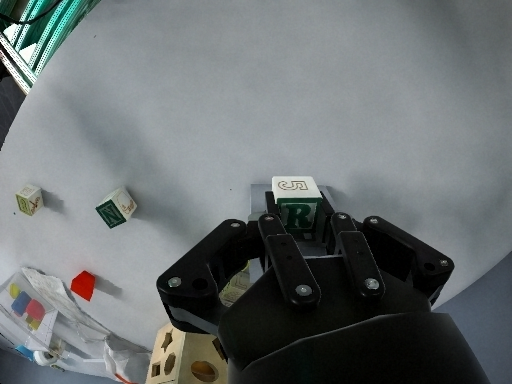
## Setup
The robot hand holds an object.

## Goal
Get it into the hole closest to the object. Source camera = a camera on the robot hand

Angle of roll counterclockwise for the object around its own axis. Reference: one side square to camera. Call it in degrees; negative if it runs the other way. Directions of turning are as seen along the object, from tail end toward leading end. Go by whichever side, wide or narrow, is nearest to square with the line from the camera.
12
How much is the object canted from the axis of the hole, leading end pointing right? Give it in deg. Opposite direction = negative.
1
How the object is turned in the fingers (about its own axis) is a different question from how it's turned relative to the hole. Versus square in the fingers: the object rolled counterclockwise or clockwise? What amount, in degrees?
0 deg
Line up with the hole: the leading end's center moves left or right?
Left
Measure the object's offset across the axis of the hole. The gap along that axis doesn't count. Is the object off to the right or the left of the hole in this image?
The right
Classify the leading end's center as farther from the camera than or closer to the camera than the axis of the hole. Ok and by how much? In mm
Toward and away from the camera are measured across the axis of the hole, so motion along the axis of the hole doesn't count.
Farther, 2 mm
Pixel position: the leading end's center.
[292, 221]
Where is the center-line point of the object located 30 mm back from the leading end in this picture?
[296, 186]
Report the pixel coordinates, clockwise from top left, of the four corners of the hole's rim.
[266, 214], [304, 214], [312, 238], [268, 239]
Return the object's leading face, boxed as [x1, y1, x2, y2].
[270, 209, 316, 234]
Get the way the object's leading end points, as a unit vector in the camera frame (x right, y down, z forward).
[0.00, 0.87, 0.50]
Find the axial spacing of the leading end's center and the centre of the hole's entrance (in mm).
3 mm
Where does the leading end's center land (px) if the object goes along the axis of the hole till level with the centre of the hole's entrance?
[291, 225]
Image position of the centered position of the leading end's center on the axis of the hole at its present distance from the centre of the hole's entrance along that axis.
[288, 222]
